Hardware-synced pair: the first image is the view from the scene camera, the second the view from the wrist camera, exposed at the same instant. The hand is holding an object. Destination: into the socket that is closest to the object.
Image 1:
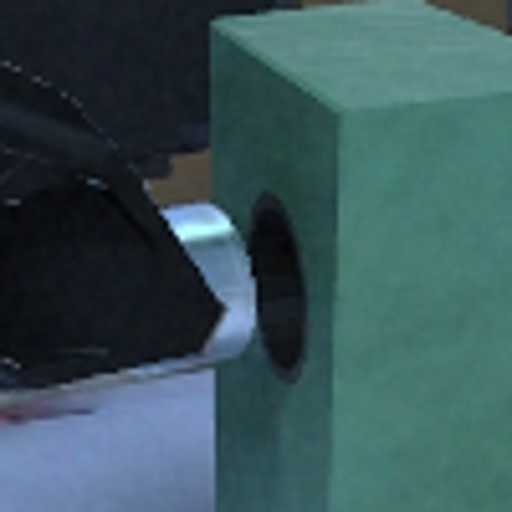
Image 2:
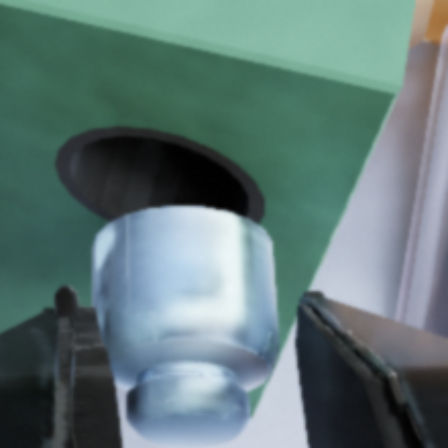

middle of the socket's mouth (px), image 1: (275, 288)
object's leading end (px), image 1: (215, 280)
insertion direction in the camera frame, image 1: [0.99, -0.12, 0.01]
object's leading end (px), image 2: (182, 248)
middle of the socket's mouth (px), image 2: (158, 188)
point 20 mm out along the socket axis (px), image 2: (110, 365)
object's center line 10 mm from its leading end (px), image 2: (185, 343)
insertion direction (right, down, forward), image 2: [0.26, -0.83, 0.50]
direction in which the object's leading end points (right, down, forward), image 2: [0.01, -0.85, 0.53]
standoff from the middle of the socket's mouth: 7.8 mm
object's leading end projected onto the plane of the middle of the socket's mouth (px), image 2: (199, 180)
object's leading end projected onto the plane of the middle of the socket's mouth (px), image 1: (287, 271)

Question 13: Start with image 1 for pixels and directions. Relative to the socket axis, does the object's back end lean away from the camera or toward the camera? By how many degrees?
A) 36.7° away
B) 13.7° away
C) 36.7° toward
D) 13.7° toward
D

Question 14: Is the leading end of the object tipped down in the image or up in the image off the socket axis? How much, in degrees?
up, 4.5°

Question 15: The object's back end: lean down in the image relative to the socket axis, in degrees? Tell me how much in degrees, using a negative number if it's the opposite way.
4.5

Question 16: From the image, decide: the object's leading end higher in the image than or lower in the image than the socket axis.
higher

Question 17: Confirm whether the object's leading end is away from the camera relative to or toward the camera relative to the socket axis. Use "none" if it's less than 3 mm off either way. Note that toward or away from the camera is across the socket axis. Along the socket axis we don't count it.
toward

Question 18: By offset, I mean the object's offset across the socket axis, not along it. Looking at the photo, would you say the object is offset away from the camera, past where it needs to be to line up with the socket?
No

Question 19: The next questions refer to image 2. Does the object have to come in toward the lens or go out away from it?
out
